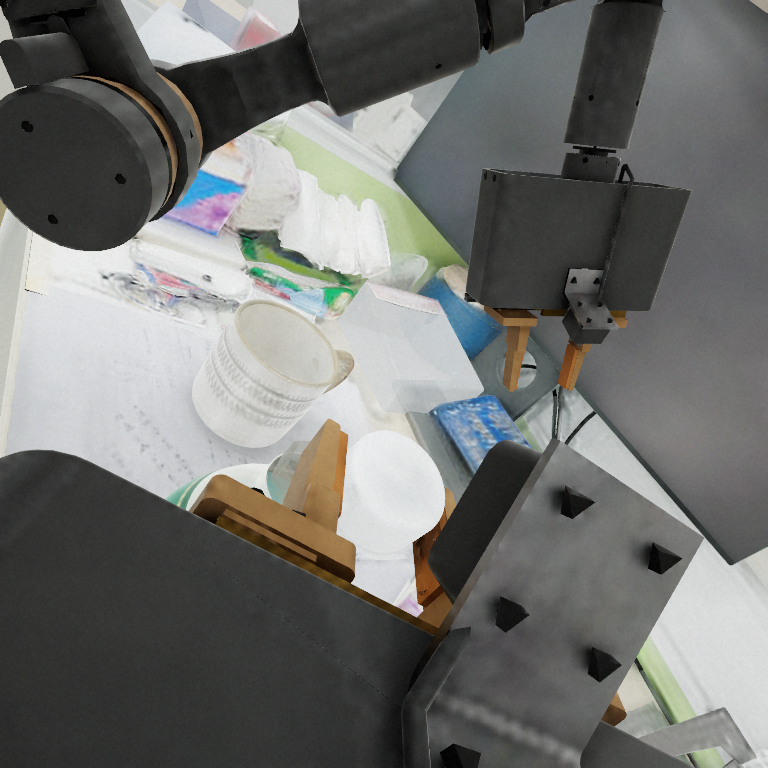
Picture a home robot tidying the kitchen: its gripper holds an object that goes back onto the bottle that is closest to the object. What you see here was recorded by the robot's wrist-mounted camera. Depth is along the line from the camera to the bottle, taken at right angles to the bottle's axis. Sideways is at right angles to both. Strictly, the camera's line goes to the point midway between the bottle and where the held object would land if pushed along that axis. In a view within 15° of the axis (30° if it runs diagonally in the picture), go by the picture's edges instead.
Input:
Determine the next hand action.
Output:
Swing the object's back end 2° up in the image and 11° farther from the camera, pivoting on its leading end. Shift the object 0.0145 m up in the image and 0.0005 m closer to the camera. Then push it straight on.
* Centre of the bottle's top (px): (323, 474)
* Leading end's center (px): (369, 503)
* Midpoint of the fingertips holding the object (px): (379, 473)
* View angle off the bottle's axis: 50°
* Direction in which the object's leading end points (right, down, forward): [-0.54, 0.53, 0.65]
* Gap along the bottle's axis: 0.0048 m
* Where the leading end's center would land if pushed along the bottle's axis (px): (359, 512)
